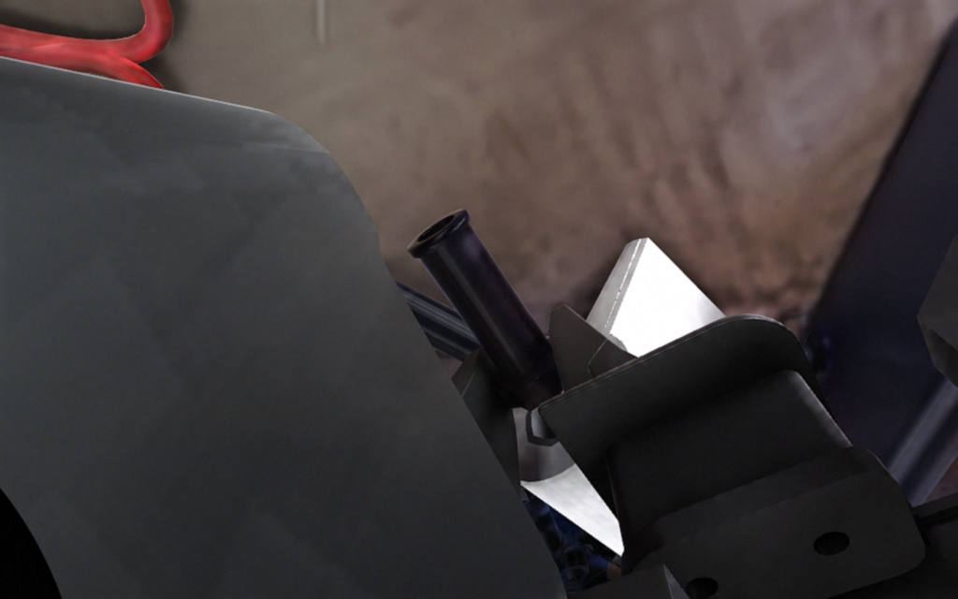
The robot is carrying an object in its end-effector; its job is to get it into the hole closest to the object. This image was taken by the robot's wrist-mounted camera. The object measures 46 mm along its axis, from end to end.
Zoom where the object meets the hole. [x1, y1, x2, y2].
[350, 60, 800, 510]
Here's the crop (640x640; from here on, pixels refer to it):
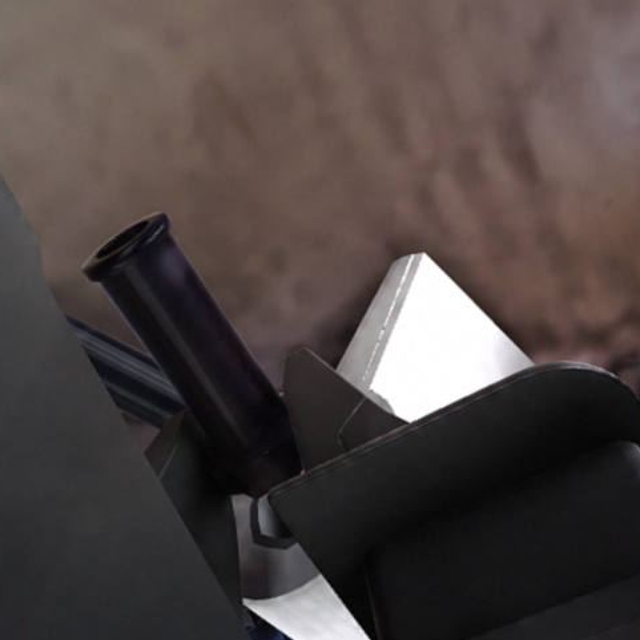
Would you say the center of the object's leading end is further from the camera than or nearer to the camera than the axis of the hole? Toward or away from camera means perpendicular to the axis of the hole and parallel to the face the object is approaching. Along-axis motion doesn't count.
Nearer
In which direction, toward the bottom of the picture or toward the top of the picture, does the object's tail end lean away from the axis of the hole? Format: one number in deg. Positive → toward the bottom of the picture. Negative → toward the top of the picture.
-14
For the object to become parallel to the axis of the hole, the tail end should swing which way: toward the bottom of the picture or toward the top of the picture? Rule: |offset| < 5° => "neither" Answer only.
Down
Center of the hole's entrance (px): x=299, y=487
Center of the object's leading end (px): x=276, y=461
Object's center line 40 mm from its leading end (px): x=143, y=271
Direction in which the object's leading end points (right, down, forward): [0.54, 0.78, 0.31]
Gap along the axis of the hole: 9.8 mm
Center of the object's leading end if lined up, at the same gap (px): x=261, y=457
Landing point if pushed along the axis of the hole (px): x=315, y=492
